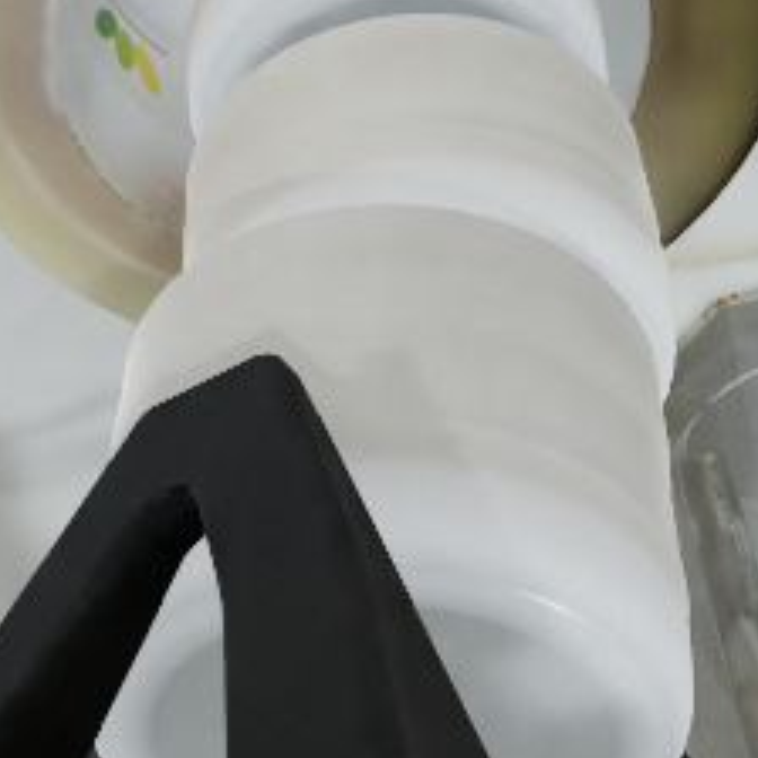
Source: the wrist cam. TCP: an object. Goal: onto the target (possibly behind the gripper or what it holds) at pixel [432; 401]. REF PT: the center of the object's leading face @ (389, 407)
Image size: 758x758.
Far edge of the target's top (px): (442, 542)
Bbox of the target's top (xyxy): [197, 232, 667, 542]
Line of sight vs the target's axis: 49 deg
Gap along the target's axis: 6 mm
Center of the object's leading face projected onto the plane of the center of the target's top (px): (385, 362)
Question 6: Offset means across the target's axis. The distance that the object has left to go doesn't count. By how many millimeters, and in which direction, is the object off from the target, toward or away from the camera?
7 mm toward the camera
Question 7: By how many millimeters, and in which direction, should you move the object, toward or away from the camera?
7 mm away from the camera
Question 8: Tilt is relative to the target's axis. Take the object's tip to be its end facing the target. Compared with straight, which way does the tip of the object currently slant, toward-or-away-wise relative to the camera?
Away from the camera
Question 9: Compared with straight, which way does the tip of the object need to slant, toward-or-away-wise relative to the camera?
Toward the camera
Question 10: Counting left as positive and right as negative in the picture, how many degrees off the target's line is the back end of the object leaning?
4°
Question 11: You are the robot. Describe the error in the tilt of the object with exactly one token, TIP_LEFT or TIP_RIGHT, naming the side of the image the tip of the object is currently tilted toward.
TIP_RIGHT
